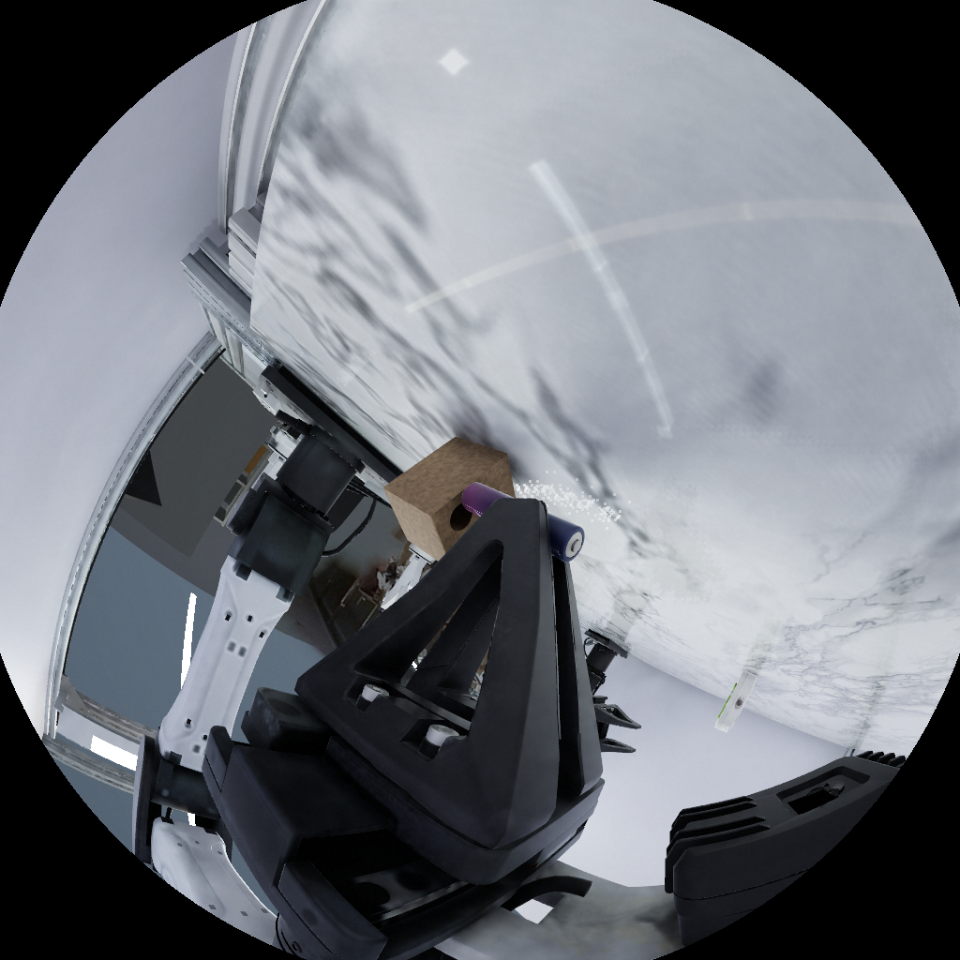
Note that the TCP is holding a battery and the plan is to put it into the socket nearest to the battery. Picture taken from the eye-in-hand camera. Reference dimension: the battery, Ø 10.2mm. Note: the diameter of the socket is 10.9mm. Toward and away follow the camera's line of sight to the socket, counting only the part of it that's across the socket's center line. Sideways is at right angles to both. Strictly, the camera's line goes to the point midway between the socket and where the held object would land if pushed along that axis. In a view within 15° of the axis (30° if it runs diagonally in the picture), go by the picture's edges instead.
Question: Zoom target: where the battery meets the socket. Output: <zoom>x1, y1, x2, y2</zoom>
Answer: <zoom>410, 420, 540, 550</zoom>
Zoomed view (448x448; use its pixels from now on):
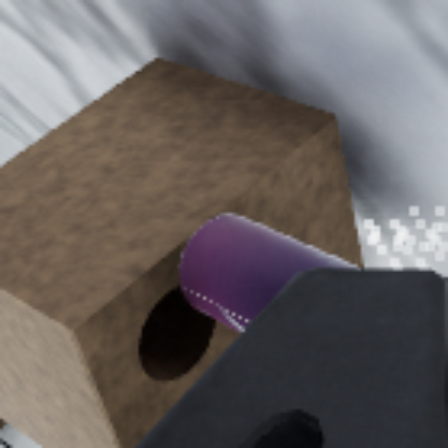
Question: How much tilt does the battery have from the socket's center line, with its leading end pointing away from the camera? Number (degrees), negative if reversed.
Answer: 7
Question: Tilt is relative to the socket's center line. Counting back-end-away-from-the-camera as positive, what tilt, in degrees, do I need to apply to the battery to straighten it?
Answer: 7 degrees
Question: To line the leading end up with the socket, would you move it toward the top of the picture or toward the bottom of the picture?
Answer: down
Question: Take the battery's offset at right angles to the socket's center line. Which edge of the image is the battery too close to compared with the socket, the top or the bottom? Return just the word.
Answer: top
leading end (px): (215, 260)
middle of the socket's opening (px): (178, 333)
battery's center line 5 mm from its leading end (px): (247, 276)
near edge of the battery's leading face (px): (181, 242)
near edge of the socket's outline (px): (146, 318)
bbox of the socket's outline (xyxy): [139, 283, 215, 381]
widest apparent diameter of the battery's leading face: 102 px
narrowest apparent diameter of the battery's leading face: 74 px
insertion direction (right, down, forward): [-0.71, -0.29, 0.63]
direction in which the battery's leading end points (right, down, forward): [-0.63, -0.27, 0.73]
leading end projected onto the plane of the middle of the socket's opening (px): (196, 252)
